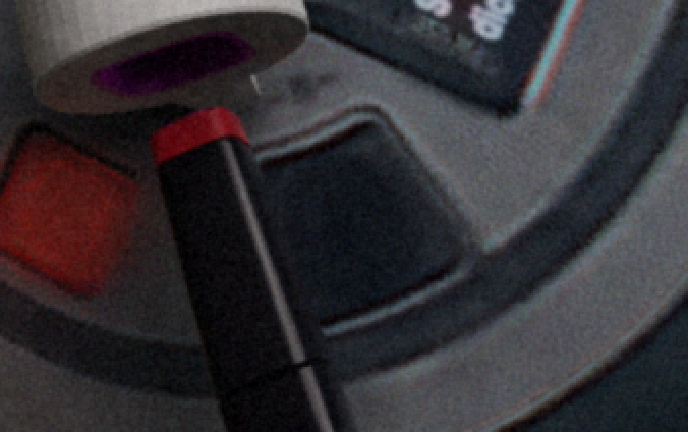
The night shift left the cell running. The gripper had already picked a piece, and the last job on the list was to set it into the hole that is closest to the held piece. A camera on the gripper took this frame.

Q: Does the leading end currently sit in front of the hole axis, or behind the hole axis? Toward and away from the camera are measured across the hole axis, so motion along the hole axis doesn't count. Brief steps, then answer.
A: Leading end at (193, 125), hole at (175, 65)
Gap along the axis ≈ 6.8 mm
Pushed straight in, it lands at (182, 80)
Its miss has a component of 16.3 px away from the viewer
Scale that way ≈ 1.92 px/mm
Offset = 16.3 / 1.92 = 8.5 mm
Final answer: behind

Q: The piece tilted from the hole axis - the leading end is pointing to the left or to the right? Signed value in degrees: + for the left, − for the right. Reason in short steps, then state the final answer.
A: Leading end at (193, 125)
30 mm back along its center line: (260, 331)
If it were straight, that would be at (246, 338)
The difference has a component of 14.8 px to the right
At about 7.49 px/mm, that's 14.8 / 7.49 = 2.0 mm
Its tail end leans asin(2.0 / 30) = 4° that way, so its leading end points to the left
Final answer: 4

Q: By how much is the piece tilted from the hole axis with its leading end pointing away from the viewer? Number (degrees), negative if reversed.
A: 5
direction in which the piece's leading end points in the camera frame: [-0.32, -0.83, 0.45]
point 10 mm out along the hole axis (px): (192, 134)
